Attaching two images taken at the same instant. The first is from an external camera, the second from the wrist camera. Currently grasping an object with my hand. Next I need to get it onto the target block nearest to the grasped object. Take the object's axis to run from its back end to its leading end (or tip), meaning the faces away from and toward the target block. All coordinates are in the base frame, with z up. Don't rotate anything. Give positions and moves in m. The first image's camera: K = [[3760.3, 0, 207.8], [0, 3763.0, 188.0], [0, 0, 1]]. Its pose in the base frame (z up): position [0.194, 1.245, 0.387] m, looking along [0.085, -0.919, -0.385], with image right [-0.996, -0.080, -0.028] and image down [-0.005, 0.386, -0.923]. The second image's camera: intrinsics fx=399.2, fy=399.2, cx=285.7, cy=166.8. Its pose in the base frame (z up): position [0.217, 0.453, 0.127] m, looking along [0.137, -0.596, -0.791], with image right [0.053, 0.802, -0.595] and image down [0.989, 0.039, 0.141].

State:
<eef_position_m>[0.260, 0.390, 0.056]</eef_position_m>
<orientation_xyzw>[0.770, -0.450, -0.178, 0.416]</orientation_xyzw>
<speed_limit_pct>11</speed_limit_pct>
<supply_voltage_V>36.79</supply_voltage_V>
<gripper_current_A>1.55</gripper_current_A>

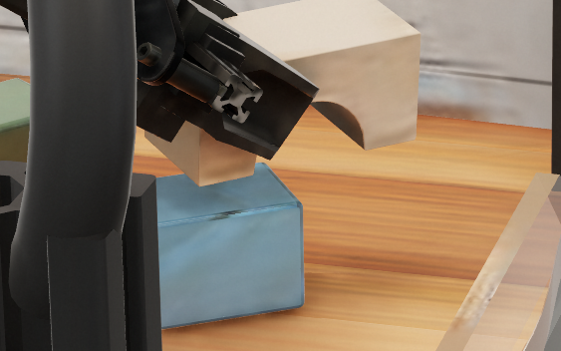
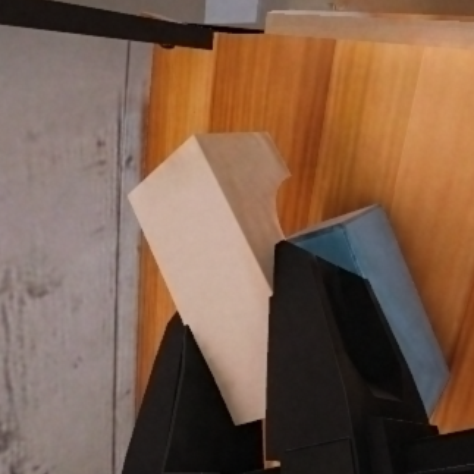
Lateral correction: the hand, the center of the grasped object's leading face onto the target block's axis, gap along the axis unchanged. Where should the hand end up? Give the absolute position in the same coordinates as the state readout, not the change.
[0.287, 0.402, 0.056]
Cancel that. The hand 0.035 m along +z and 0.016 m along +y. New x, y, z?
[0.260, 0.406, 0.091]
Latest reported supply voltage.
36.79 V
